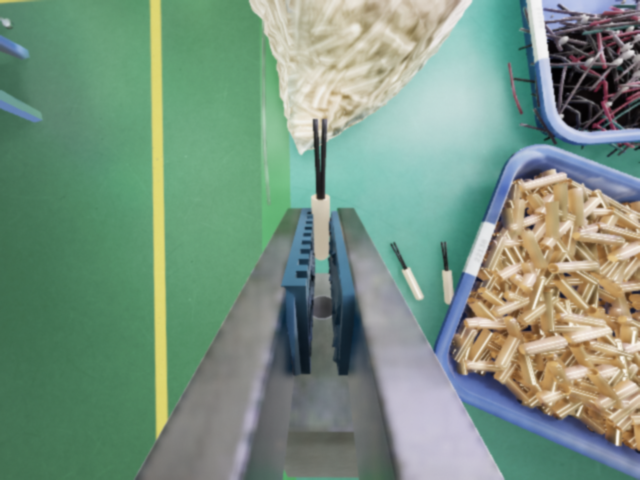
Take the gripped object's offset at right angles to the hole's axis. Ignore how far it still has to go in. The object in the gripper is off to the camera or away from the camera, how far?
Away from the camera, 2.9 mm.
